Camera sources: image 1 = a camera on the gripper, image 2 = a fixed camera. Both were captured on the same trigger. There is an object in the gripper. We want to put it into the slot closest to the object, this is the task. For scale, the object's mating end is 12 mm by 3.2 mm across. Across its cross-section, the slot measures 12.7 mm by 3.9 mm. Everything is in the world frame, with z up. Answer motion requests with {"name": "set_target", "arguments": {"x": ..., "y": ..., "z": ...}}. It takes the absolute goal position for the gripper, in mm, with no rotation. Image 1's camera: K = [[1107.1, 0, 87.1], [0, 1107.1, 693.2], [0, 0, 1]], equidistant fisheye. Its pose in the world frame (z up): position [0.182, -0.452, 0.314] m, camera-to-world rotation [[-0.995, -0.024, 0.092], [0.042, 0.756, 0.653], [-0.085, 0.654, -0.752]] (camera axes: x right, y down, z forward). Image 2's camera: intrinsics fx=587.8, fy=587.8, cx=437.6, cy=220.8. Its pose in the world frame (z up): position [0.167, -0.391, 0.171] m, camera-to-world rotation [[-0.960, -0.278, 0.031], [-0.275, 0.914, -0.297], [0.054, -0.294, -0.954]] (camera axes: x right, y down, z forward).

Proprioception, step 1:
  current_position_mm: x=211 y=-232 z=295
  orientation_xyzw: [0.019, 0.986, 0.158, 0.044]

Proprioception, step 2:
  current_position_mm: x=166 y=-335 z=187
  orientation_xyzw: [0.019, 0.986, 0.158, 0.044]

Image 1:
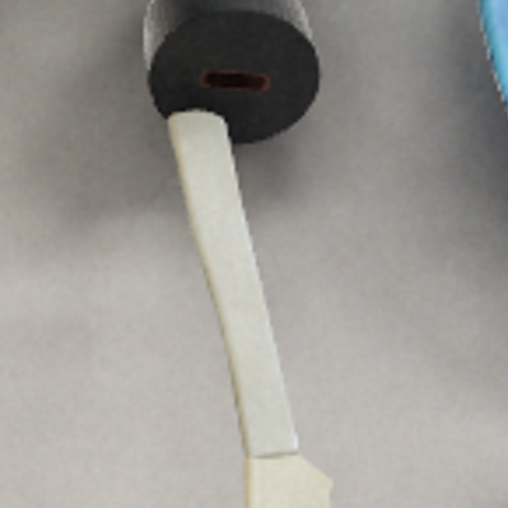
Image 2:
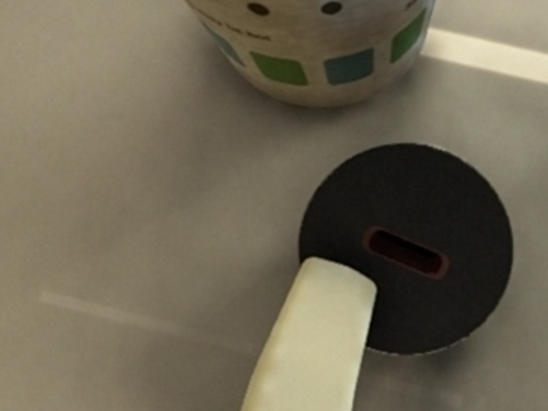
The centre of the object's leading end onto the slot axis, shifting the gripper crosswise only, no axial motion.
{"name": "set_target", "arguments": {"x": 157, "y": -340, "z": 188}}
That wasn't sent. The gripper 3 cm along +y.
{"name": "set_target", "arguments": {"x": 166, "y": -305, "z": 187}}
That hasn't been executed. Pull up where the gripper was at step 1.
x=211 y=-232 z=295
